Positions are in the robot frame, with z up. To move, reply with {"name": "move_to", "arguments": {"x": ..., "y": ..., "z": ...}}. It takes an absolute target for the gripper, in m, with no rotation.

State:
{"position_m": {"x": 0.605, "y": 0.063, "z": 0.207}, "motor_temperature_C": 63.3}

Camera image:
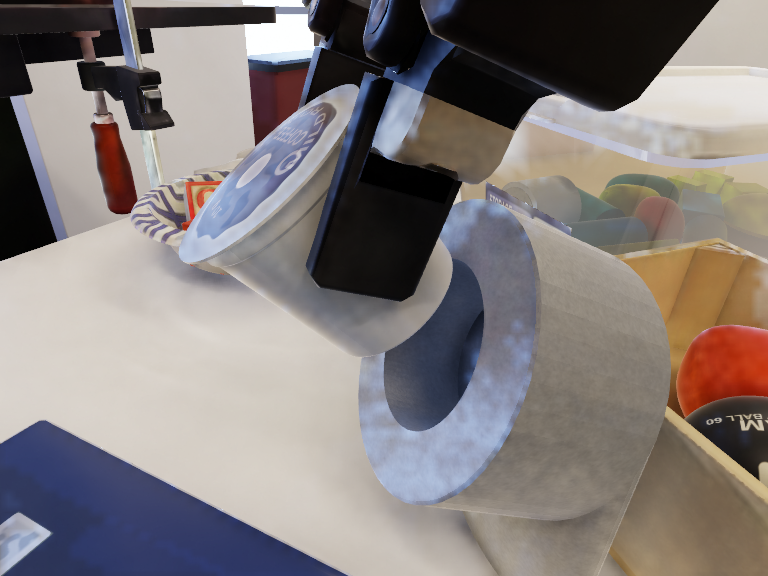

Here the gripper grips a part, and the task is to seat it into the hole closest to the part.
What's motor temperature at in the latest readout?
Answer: 63.3 C
